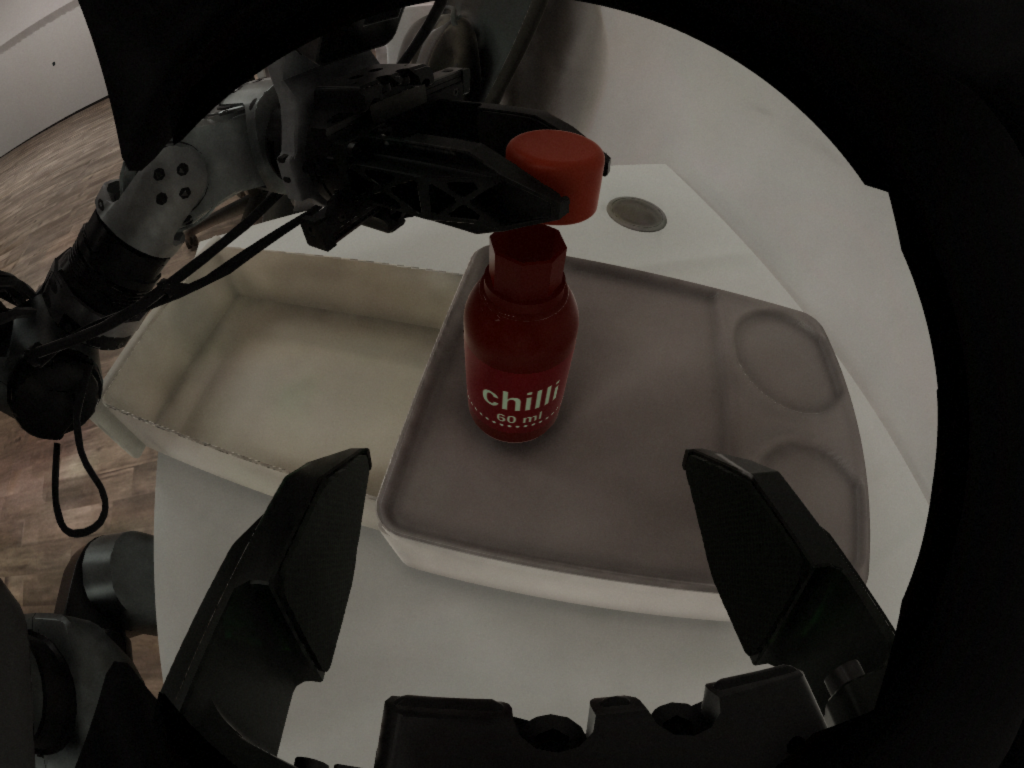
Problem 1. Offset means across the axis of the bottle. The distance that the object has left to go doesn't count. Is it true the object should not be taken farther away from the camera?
Yes
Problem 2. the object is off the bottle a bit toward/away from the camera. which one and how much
away, 12.4 mm
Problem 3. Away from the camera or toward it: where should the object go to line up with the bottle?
Toward it
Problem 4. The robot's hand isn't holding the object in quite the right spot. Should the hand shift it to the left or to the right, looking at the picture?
It should shift it to the left.
